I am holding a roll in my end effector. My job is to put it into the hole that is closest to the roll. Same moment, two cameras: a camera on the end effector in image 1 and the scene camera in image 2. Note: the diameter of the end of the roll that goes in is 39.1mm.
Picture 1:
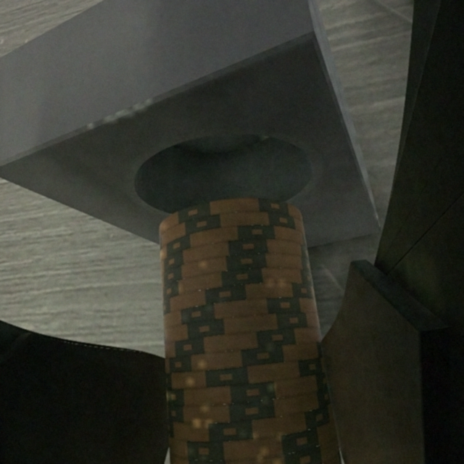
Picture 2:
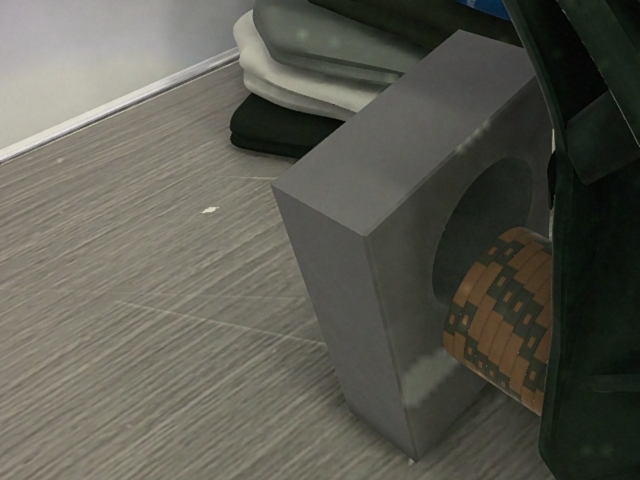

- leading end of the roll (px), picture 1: (230, 225)
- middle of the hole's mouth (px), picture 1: (224, 184)
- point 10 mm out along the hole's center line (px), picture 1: (228, 222)
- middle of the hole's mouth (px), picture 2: (485, 234)
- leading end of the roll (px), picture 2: (489, 292)
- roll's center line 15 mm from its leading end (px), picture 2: (538, 321)
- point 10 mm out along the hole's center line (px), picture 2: (518, 251)
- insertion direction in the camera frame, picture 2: [-0.69, -0.41, 0.59]
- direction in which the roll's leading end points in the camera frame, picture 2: [-0.69, -0.45, 0.57]
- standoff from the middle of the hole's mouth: 4.7 mm
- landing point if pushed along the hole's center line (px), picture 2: (474, 284)
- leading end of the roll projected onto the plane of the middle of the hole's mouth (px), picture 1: (229, 209)

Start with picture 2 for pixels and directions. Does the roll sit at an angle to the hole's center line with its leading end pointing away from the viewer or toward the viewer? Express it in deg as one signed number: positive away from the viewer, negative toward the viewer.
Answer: -1

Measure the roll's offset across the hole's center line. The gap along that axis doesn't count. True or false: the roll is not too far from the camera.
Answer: False

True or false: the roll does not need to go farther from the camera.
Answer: True

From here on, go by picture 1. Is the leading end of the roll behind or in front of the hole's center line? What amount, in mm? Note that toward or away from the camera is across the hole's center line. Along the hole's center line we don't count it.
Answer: behind, 15.8 mm

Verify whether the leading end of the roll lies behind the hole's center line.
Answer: yes
